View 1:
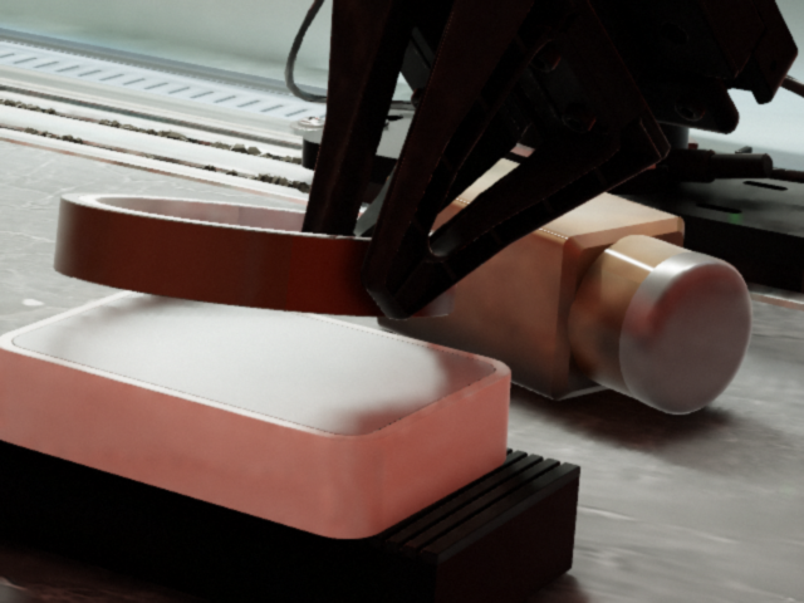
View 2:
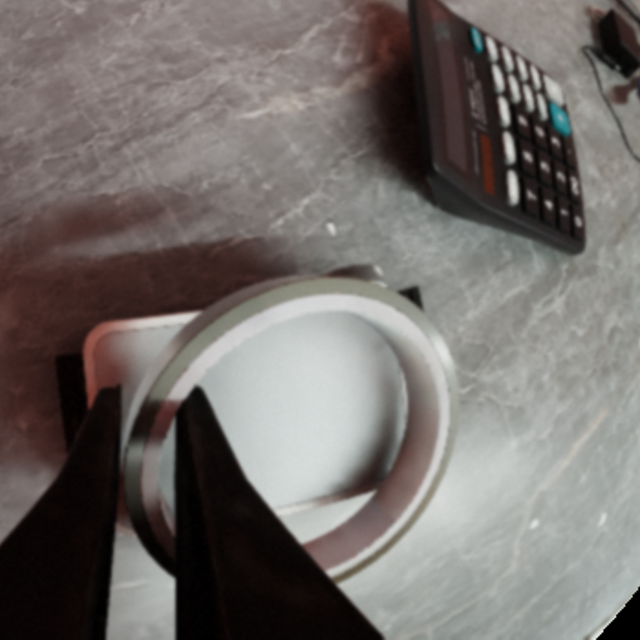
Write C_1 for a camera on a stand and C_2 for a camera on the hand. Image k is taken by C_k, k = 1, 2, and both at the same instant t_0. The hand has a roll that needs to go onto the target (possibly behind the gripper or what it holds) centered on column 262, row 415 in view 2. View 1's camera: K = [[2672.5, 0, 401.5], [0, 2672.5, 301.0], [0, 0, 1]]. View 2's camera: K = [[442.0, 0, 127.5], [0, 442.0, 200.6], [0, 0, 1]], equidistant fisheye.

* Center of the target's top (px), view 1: x=254, y=353
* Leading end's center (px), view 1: x=254, y=288
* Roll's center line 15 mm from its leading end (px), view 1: x=261, y=222
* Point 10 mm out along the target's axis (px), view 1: x=256, y=310
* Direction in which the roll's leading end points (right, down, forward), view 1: [-0.11, 0.99, 0.09]
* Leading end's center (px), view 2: x=292, y=440
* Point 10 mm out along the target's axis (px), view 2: x=270, y=420
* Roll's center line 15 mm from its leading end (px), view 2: x=314, y=461
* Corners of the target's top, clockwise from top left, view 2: x=78, y=323, x=393, y=274, x=418, y=476, x=102, y=540
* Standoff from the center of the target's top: 12.5 mm
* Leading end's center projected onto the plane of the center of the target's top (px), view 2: x=281, y=432
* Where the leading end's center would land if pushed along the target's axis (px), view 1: x=251, y=341
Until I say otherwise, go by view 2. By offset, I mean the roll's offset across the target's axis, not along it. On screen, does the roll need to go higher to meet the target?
Yes
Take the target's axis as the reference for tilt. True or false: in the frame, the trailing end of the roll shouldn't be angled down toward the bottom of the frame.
True
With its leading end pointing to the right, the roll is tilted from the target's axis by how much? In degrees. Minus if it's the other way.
-4.9
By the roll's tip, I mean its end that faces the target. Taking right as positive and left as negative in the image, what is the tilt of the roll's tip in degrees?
-4.9°
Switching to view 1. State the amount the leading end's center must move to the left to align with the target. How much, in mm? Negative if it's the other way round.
-0.6
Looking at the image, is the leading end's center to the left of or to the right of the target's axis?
Left
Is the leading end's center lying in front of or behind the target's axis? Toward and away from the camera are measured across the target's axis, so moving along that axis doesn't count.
Behind
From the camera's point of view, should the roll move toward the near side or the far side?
Toward the near side.
